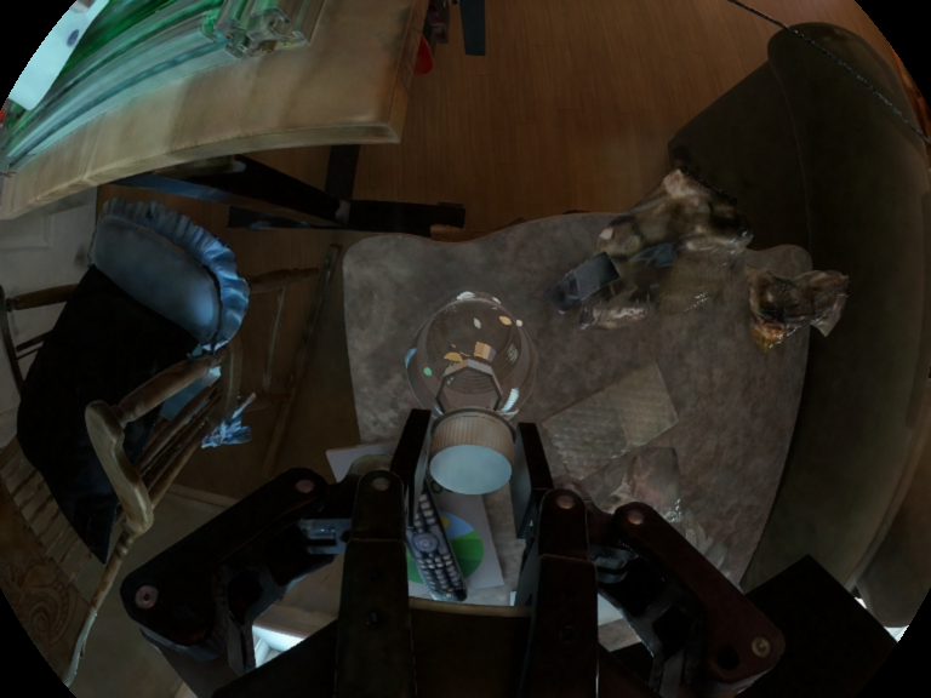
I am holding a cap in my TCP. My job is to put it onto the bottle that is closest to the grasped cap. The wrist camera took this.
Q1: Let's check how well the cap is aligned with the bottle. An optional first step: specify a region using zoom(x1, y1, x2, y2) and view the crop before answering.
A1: zoom(400, 300, 610, 510)
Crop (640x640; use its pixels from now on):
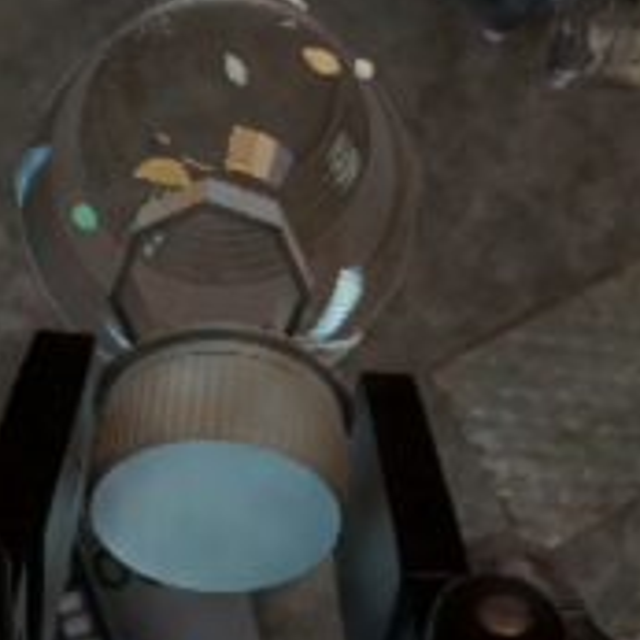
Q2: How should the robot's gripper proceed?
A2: Swing the cap's back end 21° toward the viewer, pivoting on its leading end. Shift the cap 2.5 mm to the left and 11.9 mm toward the viewer. Then slide it straight on.
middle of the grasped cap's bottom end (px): [222, 418]
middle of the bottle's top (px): [209, 298]
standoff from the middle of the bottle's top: 8.2 mm
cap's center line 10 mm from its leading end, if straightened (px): [220, 457]
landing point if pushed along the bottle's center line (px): [223, 389]
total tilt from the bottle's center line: 21°
